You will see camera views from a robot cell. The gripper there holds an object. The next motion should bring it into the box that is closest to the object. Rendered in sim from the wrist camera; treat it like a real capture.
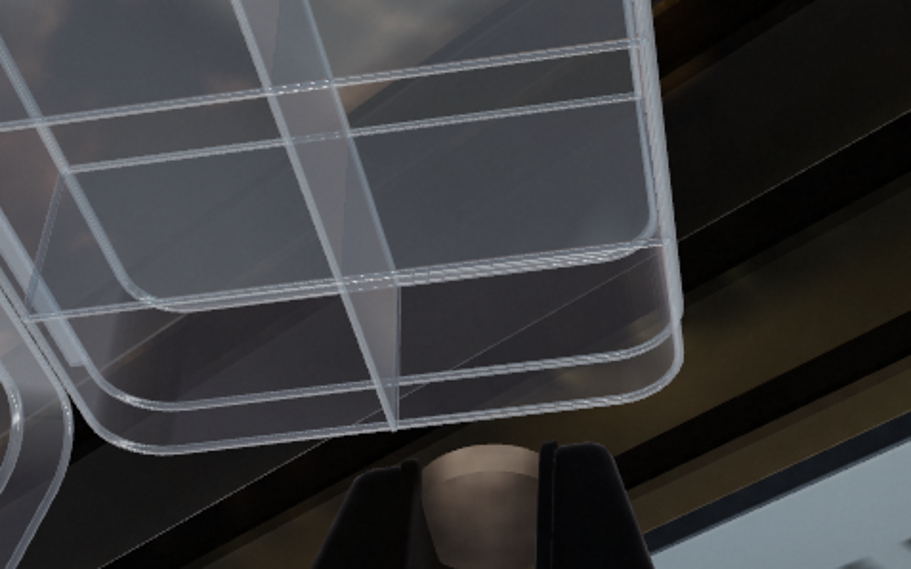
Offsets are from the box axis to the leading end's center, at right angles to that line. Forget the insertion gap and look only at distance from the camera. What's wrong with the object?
Too far from the camera.
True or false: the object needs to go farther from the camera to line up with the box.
False
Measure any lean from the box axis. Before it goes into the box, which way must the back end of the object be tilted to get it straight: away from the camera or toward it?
The back end must be tilted 6.7° away from the camera.
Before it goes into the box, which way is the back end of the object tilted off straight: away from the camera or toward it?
The back end is tilted 6.7° toward the camera.
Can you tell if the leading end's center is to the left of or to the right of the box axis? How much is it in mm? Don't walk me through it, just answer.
right, 0.2 mm
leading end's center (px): (491, 483)
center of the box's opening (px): (479, 171)
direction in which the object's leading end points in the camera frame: [-0.03, -0.66, 0.75]
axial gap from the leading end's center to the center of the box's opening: 30.6 mm
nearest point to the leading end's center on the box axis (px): (488, 471)
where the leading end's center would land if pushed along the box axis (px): (481, 183)
